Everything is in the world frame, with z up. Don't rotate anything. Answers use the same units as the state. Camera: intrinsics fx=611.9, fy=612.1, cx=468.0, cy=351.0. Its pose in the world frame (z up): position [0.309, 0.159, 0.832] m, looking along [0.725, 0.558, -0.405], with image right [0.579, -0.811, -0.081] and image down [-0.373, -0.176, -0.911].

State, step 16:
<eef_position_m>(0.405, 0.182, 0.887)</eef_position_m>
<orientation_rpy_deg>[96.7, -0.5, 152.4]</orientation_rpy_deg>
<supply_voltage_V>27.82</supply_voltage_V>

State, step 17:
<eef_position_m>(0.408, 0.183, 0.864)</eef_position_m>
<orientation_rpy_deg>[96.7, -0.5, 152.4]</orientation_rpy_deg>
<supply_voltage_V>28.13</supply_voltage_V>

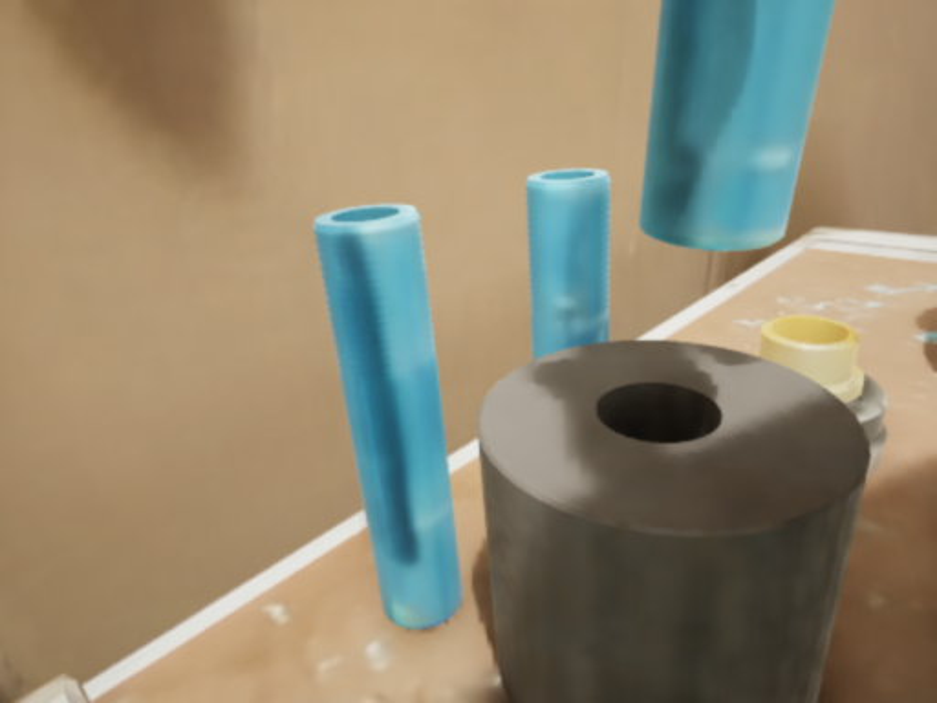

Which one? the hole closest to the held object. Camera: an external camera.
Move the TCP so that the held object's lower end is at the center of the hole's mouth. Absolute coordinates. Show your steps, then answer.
Now at (0.408, 0.183, 0.864)
Move by (0.000, 0.007, -0.034)
x: 0.408 + 0.000 = 0.408
y: 0.183 + 0.007 = 0.190
z: 0.864 - 0.034 = 0.830
Answer: (0.408, 0.190, 0.830)
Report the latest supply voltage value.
28.13 V
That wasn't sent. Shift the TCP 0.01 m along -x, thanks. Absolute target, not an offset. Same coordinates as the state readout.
(0.398, 0.183, 0.864)
